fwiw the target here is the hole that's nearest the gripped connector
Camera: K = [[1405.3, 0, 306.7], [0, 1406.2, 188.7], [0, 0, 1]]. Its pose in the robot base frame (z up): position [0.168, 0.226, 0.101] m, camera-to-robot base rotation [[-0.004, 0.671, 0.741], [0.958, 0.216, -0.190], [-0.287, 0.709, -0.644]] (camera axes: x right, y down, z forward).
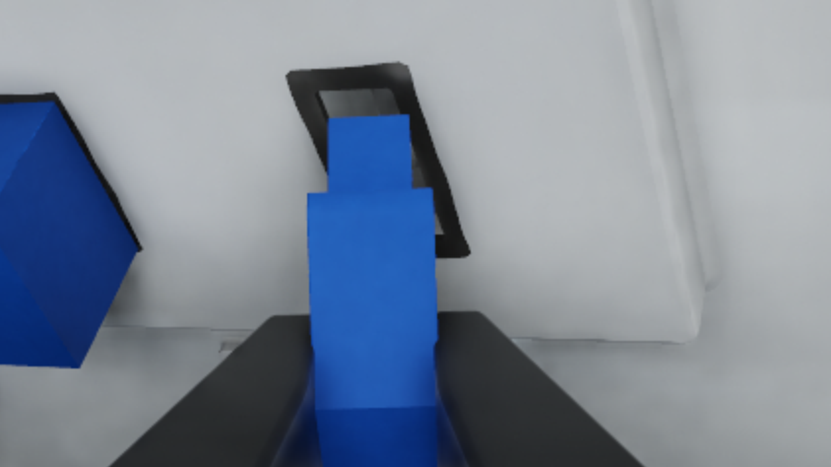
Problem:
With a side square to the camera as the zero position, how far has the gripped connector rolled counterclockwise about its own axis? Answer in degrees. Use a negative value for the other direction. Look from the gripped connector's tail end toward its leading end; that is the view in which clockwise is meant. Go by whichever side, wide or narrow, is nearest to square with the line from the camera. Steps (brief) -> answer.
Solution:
Across its leading end, its midline runs from x=334, y=191 to x=411, y=188
Square to the camera, that would run from x=334, y=191 to x=411, y=189
So it's rolled about 1° counterclockwise
So: 1
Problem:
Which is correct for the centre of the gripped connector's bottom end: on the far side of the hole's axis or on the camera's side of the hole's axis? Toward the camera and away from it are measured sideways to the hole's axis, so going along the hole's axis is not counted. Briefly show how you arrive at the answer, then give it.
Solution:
Leading end at x=372, y=190, hole at x=382, y=168
Gap along the axis ≈ 5.2 mm
Pushed straight in, it lands at x=387, y=149
Its miss has a component of 20.2 px towards the camera
Scale that way ≈ 7.43 px/mm
Offset = 20.2 / 7.43 = 2.7 mm
So: Camera's side
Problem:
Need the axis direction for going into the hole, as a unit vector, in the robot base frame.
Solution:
[0.00, 0.00, -1.00]
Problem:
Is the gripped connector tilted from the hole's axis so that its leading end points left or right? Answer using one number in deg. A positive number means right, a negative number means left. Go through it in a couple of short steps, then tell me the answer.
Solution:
Leading end at x=372, y=190
20 mm back along its center line: x=377, y=380
If it were straight, that would be at x=307, y=371
The difference has a component of 68.8 px right
At about 12.79 px/mm, that's 68.8 / 12.79 = 5.4 mm
Its tail end leans asin(5.4 / 20) = 16° that way, so its leading end points left
So: -16
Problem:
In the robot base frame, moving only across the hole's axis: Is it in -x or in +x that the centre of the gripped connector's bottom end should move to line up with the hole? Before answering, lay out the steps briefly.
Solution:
Move right ≈ 0.1 mm, along [0.19, 0.98, 0.00]
Move away from the camera ≈ 2.7 mm, along [0.98, -0.19, 0.00]
x: 0.1 × 0.19 + 2.7 × 0.98 = 2.7 mm
So: +x
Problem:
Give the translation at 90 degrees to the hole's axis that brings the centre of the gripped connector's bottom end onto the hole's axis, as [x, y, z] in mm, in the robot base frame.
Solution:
[2.7, -0.4, 0.0]
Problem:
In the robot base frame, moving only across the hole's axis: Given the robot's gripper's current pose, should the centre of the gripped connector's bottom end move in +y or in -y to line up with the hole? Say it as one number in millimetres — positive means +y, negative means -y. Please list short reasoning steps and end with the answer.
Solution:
Move right ≈ 0.1 mm, along [0.19, 0.98, 0.00]
Move away from the camera ≈ 2.7 mm, along [0.98, -0.19, 0.00]
y: 0.1 × 0.98 + 2.7 × -0.19 = -0.4 mm
So: -0.4
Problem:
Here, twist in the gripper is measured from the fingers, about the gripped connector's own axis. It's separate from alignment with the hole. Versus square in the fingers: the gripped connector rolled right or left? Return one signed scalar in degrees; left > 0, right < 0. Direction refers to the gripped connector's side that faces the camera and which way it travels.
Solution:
0
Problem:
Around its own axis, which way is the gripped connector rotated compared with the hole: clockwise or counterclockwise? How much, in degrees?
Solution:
15° clockwise
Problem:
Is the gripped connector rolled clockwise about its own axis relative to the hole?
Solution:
Yes
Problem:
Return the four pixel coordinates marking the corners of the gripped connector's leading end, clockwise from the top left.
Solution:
x=328, y=118, x=409, y=114, x=413, y=254, x=340, y=257
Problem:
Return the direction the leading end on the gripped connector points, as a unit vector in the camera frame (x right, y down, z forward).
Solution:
[0.01, -0.74, 0.67]
